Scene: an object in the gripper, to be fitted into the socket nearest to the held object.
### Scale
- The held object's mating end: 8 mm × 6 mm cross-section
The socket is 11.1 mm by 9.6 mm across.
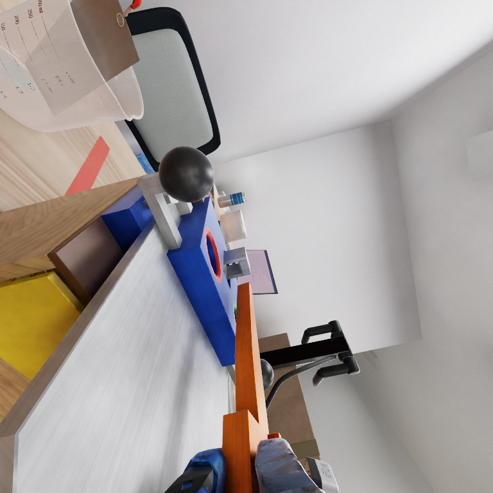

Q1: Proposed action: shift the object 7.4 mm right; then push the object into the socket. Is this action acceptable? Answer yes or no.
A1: No. That move goes the wrong way. Roll the object 7.2° clockwise, as seen from its rear end. Shift the object 7.4 mm left. Then guide it straight in.

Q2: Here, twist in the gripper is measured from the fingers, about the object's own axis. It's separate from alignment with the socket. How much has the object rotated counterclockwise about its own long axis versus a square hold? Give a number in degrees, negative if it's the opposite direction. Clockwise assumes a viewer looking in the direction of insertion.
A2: 8.2

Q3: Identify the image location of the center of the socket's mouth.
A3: (232, 269)

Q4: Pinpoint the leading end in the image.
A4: (244, 286)

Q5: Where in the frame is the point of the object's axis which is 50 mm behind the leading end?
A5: (250, 359)

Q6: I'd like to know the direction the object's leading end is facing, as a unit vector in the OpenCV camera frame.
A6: [-0.06, -0.50, 0.86]

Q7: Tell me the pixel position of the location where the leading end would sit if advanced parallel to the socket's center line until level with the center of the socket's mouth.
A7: (242, 268)

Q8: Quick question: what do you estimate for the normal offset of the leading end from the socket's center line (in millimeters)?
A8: 7.4 mm
